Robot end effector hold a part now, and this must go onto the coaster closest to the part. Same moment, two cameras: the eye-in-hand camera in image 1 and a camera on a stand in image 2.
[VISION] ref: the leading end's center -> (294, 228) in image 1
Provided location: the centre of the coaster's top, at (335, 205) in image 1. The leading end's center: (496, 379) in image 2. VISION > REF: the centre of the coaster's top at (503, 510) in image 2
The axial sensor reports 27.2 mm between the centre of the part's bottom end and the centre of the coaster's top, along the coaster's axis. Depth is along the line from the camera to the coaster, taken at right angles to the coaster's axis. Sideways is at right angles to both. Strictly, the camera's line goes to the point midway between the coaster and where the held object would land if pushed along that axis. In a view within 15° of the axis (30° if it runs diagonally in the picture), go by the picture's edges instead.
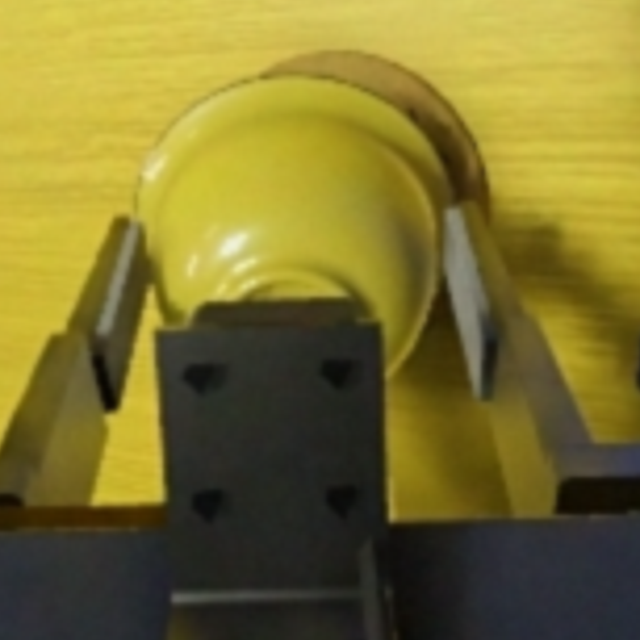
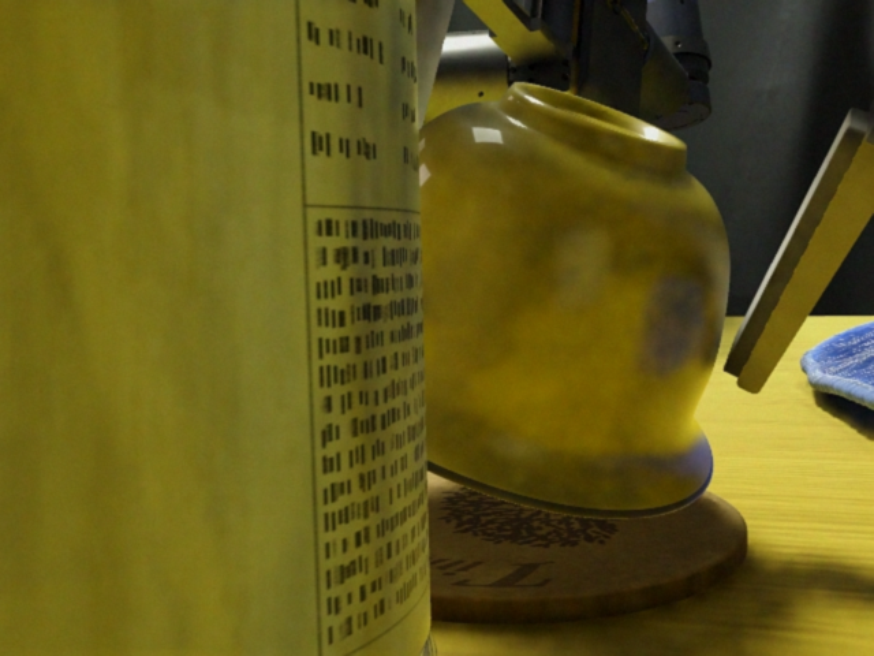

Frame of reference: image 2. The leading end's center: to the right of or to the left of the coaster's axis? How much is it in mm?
left, 0.9 mm
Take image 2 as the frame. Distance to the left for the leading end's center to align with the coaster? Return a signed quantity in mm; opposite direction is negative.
-0.9
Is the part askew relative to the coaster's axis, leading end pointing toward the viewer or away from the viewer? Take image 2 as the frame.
away
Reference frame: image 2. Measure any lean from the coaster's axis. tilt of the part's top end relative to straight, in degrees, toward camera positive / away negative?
+17°
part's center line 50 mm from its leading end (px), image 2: (588, 145)
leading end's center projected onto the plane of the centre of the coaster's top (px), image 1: (332, 206)
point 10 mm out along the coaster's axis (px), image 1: (322, 213)
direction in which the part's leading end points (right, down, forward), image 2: [-0.31, 0.87, 0.37]
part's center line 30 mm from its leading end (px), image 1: (293, 281)
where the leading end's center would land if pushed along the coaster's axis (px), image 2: (499, 511)
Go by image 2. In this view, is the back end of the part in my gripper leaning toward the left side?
No
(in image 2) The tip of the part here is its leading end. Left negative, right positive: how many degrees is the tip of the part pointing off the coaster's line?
-21°
